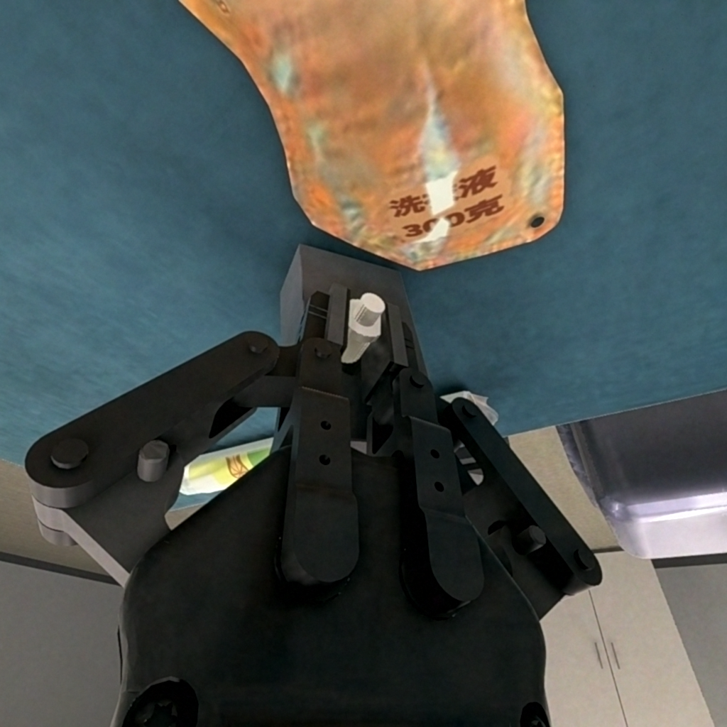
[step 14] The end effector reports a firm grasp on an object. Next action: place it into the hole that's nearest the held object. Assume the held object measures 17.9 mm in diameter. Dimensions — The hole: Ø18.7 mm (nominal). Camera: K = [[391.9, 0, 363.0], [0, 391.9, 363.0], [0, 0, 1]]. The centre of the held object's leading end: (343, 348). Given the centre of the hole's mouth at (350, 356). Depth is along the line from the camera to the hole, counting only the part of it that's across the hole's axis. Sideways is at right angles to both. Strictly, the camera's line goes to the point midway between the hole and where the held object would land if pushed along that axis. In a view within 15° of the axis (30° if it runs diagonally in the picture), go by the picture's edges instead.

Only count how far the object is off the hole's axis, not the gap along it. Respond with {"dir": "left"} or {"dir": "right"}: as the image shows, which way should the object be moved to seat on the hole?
{"dir": "right"}
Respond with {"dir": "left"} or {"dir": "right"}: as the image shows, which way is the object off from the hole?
{"dir": "left"}
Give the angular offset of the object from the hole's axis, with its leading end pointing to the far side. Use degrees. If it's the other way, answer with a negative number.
0
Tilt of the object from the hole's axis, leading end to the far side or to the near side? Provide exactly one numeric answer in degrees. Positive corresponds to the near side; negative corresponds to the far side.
0
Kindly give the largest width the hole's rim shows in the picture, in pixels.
46 px
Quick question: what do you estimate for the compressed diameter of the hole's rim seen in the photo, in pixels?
33 px
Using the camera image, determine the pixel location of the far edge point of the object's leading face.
(350, 338)
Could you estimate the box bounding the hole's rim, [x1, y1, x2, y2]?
[329, 338, 371, 376]
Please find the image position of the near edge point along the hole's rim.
(341, 371)
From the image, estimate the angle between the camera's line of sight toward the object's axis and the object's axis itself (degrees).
44°
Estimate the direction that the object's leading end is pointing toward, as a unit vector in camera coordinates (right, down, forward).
[-0.42, 0.56, 0.72]
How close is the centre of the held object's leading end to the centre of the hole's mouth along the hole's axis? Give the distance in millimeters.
3.2 mm
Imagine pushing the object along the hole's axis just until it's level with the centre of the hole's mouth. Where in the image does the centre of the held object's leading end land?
(340, 353)
